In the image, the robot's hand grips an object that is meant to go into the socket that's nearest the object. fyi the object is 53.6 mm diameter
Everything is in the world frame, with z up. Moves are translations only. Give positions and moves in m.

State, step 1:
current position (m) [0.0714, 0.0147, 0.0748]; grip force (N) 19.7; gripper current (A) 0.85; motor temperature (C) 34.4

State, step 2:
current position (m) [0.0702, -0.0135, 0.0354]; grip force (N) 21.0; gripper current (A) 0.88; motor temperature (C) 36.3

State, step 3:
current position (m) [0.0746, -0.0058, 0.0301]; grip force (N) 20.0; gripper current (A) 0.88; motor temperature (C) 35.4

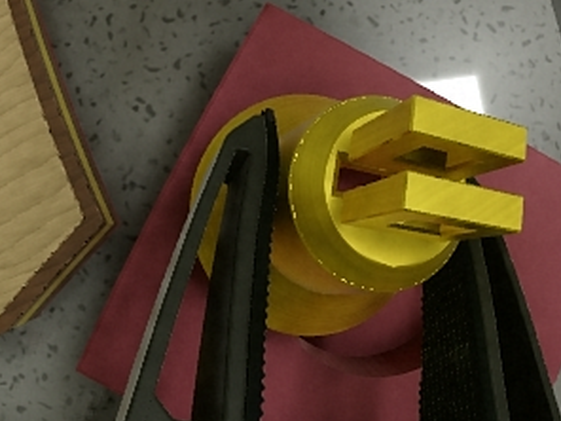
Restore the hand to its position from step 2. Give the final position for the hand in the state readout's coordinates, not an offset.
[0.0702, -0.0135, 0.0354]

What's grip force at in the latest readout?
20.0 N
